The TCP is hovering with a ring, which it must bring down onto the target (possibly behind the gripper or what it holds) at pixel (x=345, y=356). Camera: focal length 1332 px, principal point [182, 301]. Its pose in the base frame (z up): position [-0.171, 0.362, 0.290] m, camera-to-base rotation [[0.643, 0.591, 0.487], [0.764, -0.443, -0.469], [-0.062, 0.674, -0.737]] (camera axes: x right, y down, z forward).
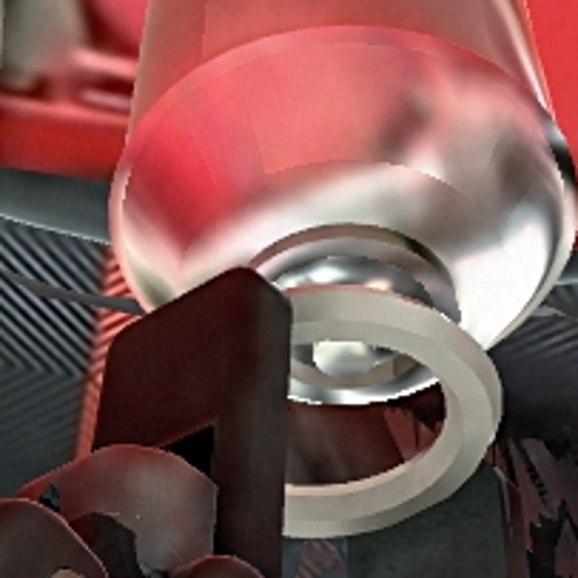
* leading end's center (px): [320, 402]
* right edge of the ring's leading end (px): [492, 391]
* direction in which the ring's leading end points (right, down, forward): [0.00, -0.69, 0.72]

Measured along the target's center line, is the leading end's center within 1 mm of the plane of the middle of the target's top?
no
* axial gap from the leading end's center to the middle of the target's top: 0.013 m
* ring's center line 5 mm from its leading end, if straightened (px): [321, 433]
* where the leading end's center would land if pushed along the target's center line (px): [319, 325]

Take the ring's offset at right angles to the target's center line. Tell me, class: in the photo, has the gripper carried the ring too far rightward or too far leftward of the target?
It has carried it too far leftward.

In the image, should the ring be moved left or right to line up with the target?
Right

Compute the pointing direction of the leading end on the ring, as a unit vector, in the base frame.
[-0.06, -0.03, -1.00]

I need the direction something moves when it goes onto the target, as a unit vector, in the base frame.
[0.00, 0.00, -1.00]

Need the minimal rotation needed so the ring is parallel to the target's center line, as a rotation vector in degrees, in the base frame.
[2, -3, 0]

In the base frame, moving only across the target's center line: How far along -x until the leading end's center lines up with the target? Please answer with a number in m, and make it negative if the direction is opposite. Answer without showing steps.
-0.006

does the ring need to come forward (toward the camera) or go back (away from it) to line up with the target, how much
back, 6 mm

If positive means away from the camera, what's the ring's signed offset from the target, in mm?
-6 mm

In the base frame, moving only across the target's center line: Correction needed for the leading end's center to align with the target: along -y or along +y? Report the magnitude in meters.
0.001 m -y
